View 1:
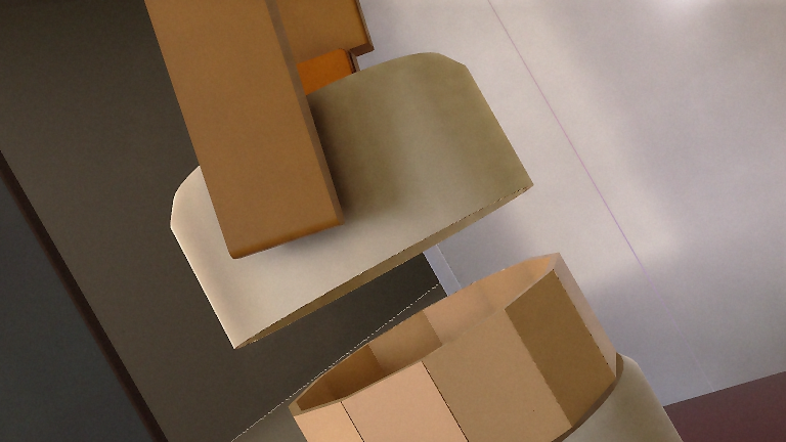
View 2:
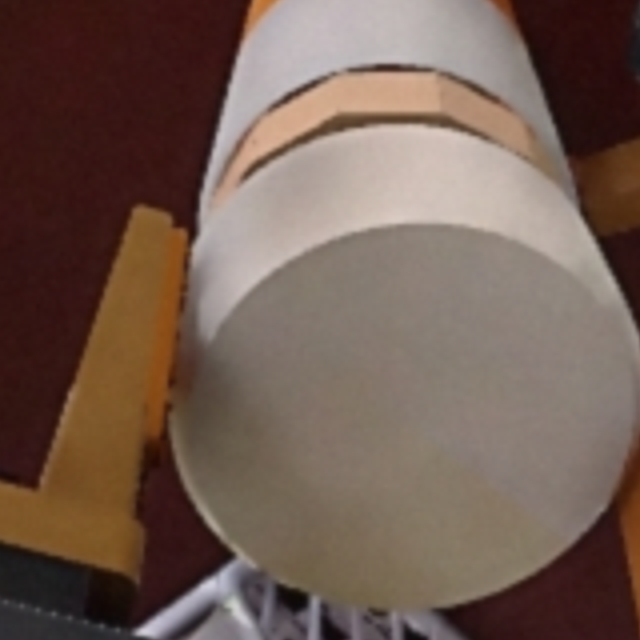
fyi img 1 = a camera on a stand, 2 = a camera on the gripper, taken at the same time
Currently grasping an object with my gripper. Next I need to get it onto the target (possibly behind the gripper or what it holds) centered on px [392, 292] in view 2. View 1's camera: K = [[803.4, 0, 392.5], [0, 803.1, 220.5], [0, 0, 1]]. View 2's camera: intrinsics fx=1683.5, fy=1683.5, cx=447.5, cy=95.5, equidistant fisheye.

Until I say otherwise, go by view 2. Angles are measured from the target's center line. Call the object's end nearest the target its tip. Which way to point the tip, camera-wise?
Away from the camera.

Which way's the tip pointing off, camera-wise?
Toward the camera.

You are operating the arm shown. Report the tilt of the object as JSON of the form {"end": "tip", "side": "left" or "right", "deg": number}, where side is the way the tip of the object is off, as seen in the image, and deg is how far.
{"end": "tip", "side": "left", "deg": 4}

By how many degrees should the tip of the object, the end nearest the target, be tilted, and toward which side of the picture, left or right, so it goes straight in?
4° to the right
